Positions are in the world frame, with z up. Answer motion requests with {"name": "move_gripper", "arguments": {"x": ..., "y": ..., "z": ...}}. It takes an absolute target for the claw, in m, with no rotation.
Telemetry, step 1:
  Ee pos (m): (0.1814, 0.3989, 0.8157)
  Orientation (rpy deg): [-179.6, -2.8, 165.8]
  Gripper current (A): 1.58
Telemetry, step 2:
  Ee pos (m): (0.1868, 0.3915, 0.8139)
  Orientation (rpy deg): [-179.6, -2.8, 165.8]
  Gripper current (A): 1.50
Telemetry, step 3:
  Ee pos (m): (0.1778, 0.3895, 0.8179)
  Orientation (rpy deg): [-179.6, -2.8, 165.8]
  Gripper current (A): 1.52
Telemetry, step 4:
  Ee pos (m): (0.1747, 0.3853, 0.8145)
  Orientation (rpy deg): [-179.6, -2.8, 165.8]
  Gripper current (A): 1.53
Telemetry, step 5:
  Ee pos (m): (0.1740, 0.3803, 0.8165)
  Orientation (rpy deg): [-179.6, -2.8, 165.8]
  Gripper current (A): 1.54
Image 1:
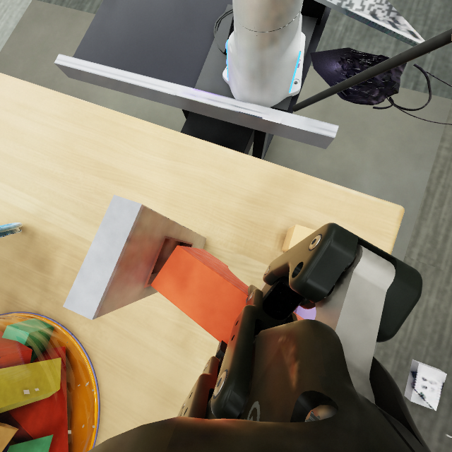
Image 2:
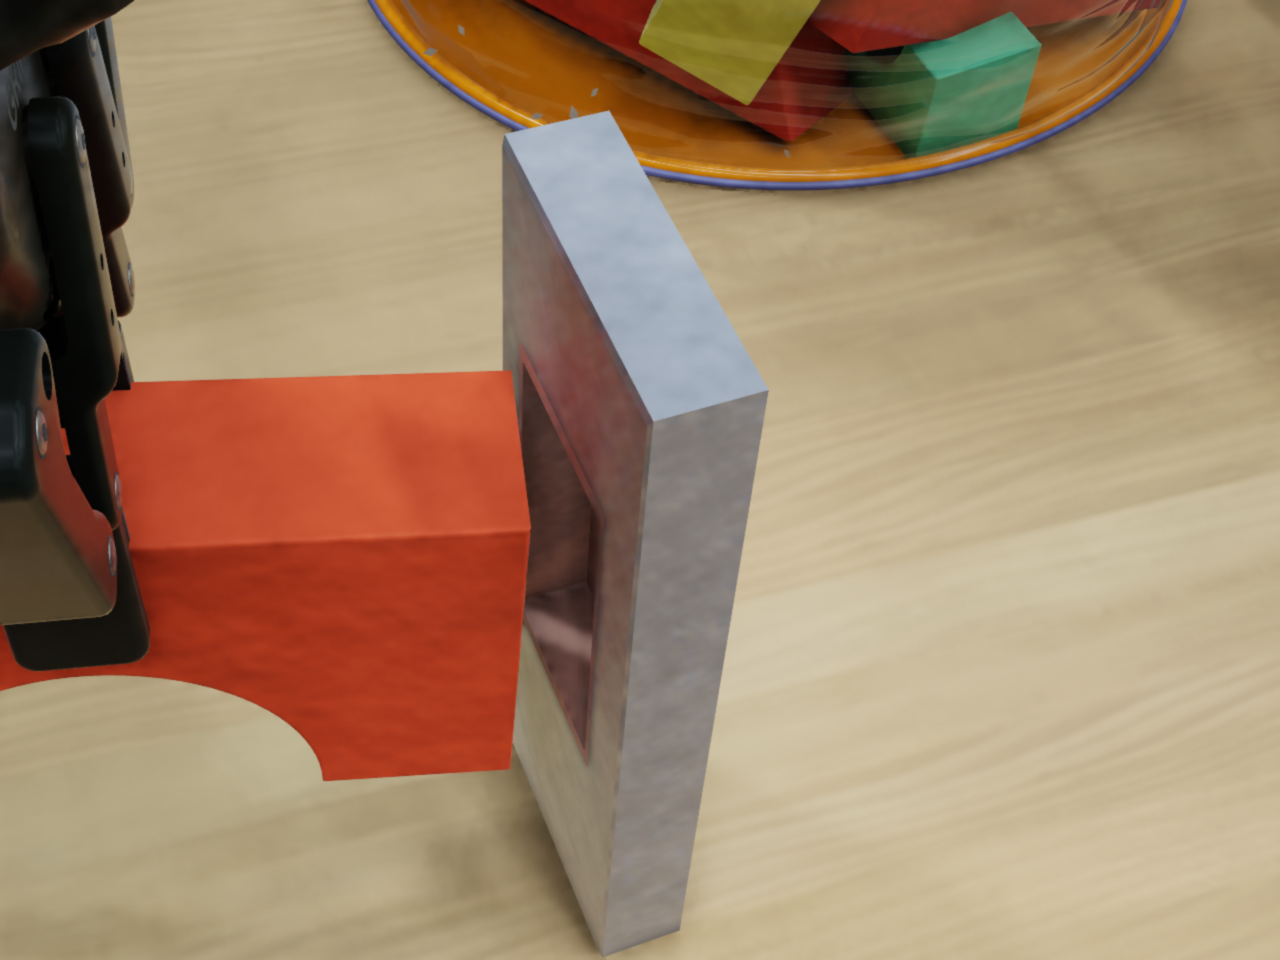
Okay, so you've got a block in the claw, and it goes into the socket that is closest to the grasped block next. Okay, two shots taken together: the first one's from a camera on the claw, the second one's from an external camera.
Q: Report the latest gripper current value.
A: 1.54 A

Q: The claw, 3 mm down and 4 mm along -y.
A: {"name": "move_gripper", "arguments": {"x": 0.1740, "y": 0.3763, "z": 0.8135}}

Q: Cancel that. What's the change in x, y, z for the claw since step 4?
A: (-0.0007, -0.0050, 0.0020)
